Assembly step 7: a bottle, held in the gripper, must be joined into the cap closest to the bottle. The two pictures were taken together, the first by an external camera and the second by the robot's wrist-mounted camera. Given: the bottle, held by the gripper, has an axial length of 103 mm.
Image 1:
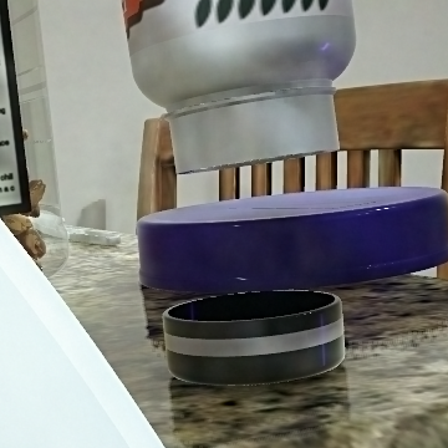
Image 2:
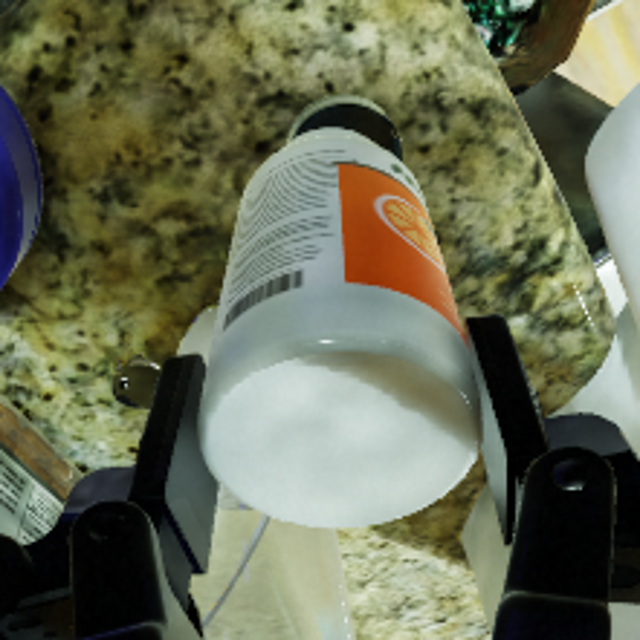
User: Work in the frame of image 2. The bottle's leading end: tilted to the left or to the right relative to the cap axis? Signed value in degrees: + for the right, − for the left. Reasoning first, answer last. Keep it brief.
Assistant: Leading end at (331, 185)
50 mm back along its center line: (335, 278)
If it were straight, that would be at (348, 268)
The difference has a component of 16.2 px to the left
At about 4.31 px/mm, that's 16.2 / 4.31 = 3.8 mm
Its back end leans asin(3.8 / 50) = 4° that way, so its leading end points to the right
=> +4
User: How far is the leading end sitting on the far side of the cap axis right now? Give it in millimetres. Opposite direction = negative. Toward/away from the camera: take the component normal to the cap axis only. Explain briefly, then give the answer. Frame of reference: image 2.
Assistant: Image 2: leading end at (331, 185), cap at (345, 159)
Image 1: leading end at (257, 162), cap at (250, 305)
Let g be the gap along the axis, d the offset away from image 2's camera, and s the offset to the right in image 2
s ≈ -6.7 mm
In image 2 it looks 6.3 mm out along the axis: 0.36 g + 0.93 d + 0.04 s = 6.3
In image 1 it looks 32.1 mm out along the axis: 0.99 g - 0.02 d - 0.16 s = 32.1
Solving: g = 31.2 mm, d = -5.0 mm
=> -5.0
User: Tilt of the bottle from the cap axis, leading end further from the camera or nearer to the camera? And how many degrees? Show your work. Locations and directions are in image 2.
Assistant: Leading end at (331, 185)
50 mm back along its center line: (335, 278)
If it were straight, that would be at (348, 268)
The difference has a component of 7.3 px further from the camera
At about 3.7 px/mm, that's 7.3 / 3.7 = 2.0 mm
Its back end leans asin(2.0 / 50) = 2° that way, so its leading end points nearer to the camera
=> 2° nearer
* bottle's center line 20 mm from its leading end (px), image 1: (245, 73)
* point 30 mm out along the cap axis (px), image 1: (238, 171)
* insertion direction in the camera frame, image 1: [0.11, 0.98, 0.14]
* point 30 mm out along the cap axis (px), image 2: (356, 193)
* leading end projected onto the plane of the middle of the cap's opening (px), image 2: (323, 150)
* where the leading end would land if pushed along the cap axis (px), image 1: (268, 298)
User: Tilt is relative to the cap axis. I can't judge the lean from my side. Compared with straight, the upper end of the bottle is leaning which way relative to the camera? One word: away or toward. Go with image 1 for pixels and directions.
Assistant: away
